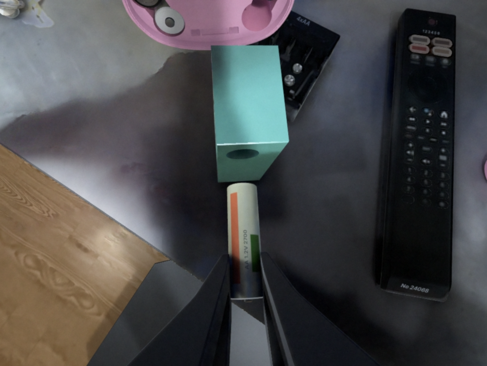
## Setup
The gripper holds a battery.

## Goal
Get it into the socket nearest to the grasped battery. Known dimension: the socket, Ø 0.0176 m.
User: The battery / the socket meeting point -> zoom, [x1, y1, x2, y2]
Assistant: [130, 60, 380, 310]
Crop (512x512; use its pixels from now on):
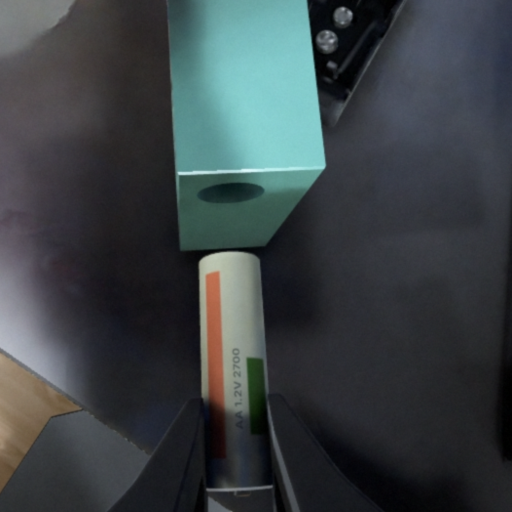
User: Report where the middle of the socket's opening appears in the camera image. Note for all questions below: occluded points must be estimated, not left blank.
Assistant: x=230, y=193
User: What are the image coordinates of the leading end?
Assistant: x=229, y=259
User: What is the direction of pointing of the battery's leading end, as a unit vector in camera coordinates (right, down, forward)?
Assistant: [-0.04, -0.93, 0.37]
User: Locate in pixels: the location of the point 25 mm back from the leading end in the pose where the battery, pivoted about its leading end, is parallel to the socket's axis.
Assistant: x=237, y=369
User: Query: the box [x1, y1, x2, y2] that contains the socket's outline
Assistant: [197, 182, 264, 203]
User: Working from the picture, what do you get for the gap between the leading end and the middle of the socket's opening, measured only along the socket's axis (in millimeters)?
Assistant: 19 mm
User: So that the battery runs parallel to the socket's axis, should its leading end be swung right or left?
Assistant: Left
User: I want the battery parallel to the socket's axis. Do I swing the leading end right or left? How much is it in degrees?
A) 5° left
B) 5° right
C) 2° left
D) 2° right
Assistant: C
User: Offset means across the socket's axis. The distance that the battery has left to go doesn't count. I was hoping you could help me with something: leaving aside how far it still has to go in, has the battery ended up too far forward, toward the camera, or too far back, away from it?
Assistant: forward
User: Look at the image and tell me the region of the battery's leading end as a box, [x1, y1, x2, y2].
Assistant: [199, 248, 259, 270]
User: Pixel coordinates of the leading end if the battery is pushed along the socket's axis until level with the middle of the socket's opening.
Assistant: x=223, y=182
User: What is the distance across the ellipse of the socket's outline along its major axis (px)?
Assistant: 68 px
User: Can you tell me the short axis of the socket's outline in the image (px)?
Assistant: 20 px
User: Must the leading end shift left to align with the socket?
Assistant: No
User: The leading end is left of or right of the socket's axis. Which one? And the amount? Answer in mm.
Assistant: Left, 2 mm
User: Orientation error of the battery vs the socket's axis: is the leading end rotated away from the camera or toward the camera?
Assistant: Away
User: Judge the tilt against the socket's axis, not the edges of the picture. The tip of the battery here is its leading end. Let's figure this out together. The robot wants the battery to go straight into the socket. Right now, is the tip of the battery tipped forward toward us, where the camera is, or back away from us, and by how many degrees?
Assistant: Back away from us, 11 degrees.
